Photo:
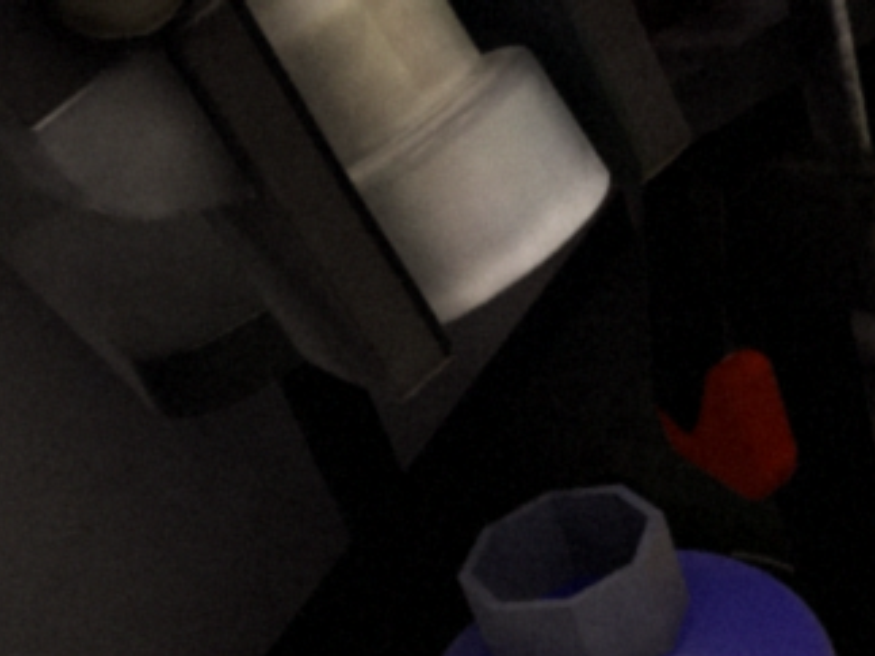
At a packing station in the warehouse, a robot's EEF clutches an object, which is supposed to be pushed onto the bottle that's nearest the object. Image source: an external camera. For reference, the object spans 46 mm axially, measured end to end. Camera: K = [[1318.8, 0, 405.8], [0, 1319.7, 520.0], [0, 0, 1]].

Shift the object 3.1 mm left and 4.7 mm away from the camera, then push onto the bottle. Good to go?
No. That move goes the wrong way. Swing the object's back end 13° right and 5° toward the camera, pivoting on its bottom. Move the object 3.1 mm left and 4.7 mm toward the camera. Then push it straight on.
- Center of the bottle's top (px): [559, 545]
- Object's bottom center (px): [485, 255]
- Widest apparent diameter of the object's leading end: 290 px
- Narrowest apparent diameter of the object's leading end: 74 px
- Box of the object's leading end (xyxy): [368, 169, 611, 344]
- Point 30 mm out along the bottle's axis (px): [470, 305]
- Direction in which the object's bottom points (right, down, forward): [0.56, 0.74, 0.38]
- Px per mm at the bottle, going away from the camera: 4.9
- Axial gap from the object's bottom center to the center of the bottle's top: 32.6 mm
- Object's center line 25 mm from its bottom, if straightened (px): [398, 11]
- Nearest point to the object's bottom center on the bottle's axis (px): [462, 282]
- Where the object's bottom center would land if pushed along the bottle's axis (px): [577, 514]
